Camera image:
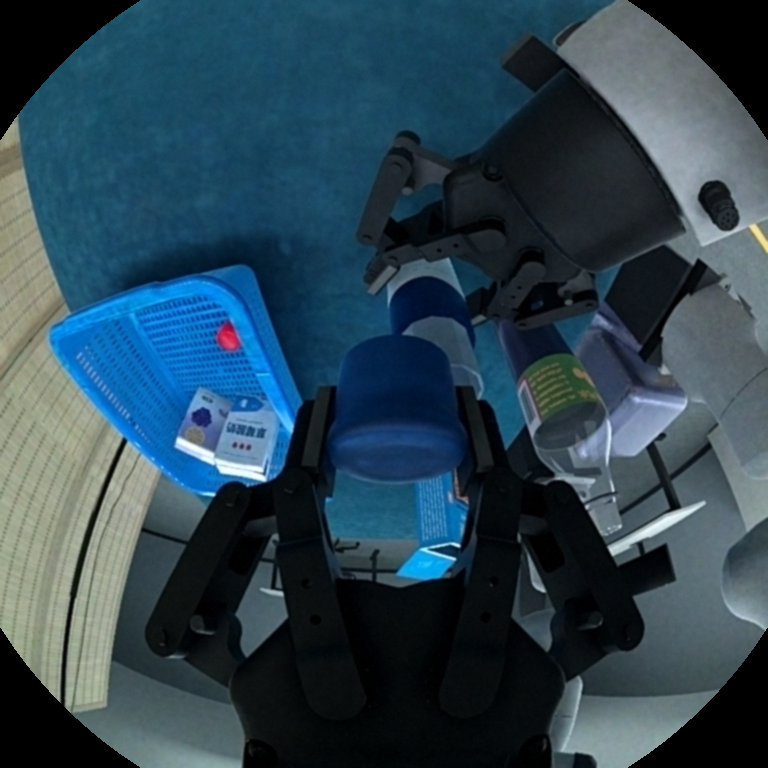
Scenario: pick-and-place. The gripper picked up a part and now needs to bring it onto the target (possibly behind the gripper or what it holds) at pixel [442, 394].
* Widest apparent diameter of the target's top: 84 px
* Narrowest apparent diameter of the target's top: 55 px
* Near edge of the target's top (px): [441, 363]
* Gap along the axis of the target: 6 mm

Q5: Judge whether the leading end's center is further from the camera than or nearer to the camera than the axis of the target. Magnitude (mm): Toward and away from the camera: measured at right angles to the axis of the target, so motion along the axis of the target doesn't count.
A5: Nearer, 22 mm
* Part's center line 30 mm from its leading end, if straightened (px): [397, 437]
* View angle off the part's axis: 51.0°
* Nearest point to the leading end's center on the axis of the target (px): [444, 403]
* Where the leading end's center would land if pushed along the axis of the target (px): [395, 365]
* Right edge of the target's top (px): [484, 389]

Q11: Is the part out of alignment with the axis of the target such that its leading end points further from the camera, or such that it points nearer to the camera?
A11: Nearer

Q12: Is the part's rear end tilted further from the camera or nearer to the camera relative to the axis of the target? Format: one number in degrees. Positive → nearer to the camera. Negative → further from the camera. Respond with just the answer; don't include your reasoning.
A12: -5.7
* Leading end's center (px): [395, 374]

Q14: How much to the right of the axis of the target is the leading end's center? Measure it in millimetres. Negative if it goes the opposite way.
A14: -19

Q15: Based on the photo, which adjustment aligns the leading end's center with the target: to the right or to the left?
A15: Right
